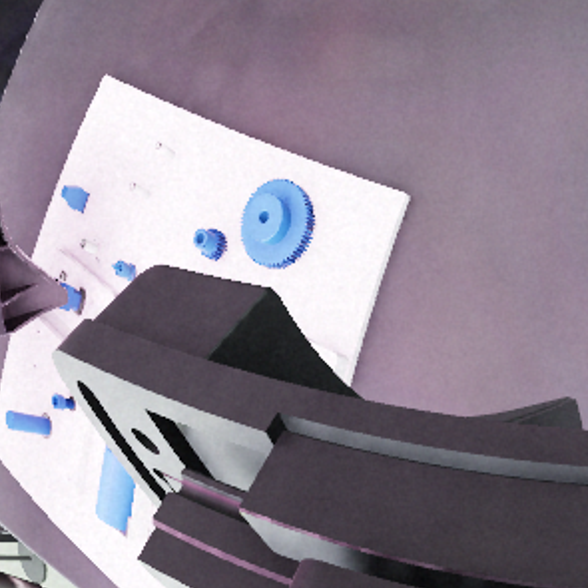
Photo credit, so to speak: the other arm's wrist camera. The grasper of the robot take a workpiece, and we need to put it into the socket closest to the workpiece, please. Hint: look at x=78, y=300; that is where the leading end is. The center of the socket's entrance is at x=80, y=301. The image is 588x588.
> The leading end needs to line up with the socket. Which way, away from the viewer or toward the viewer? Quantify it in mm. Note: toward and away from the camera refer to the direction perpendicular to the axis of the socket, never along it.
Can't tell exactly from this view: somewhere between 11.0 mm toward and 2.0 mm away. I'd look again from closer, or from another side.
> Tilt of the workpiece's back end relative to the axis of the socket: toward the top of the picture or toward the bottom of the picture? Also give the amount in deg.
Unclear from this view: somewhere between 7° up and 22° down. I'd look again from closer, or from another side.
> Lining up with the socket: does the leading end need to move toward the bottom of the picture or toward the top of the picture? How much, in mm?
0.2 mm up
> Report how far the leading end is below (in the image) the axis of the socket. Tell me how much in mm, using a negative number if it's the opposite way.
0.2
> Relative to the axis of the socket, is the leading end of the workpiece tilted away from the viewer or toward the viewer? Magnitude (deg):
Unclear from this view: probably between 17° toward and 12° away. A closer look or another angle would help.
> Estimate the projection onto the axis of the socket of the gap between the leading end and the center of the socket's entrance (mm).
2.9
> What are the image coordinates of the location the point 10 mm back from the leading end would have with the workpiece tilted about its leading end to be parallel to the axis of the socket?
x=69, y=297
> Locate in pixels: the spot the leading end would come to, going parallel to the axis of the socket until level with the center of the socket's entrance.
x=80, y=301
